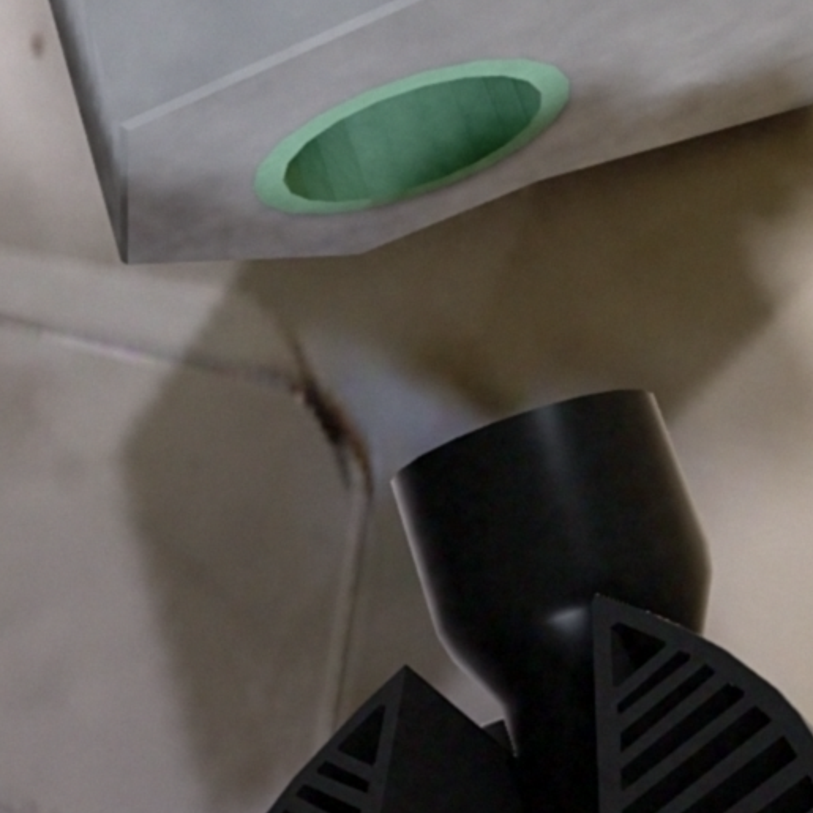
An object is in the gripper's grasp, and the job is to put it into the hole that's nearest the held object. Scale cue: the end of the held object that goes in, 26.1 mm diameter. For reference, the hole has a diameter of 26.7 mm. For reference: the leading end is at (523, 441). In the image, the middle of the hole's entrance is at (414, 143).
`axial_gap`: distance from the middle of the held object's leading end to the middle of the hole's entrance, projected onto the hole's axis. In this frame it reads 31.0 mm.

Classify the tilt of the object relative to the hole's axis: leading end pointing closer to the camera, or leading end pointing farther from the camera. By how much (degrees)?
Farther, 5°
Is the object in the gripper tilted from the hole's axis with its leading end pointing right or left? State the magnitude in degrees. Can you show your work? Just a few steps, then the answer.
Leading end at (523, 441)
10 mm back along its center line: (557, 543)
If it were straight, that would be at (558, 543)
The difference has a component of 1.2 px left
At about 10.7 px/mm, that's 1.2 / 10.7 = 0.1 mm
Its rear end leans asin(0.1 / 10) = 1° that way, so its leading end points right
Answer: Right, 1°
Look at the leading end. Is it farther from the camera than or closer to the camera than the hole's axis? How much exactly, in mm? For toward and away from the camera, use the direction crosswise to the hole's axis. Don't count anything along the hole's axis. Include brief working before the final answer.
Leading end at (523, 441), hole at (414, 143)
Gap along the axis ≈ 31.0 mm
Pushed straight in, it lands at (421, 152)
Its miss has a component of 11.4 px farther from the camera
Scale that way ≈ 3.37 px/mm
Offset = 11.4 / 3.37 = 3.4 mm
Answer: Farther, 3.4 mm
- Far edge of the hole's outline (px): (428, 183)
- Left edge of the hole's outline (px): (285, 188)
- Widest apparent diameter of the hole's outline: 272 px
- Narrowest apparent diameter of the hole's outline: 94 px
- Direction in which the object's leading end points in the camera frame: [-0.30, -0.89, 0.33]
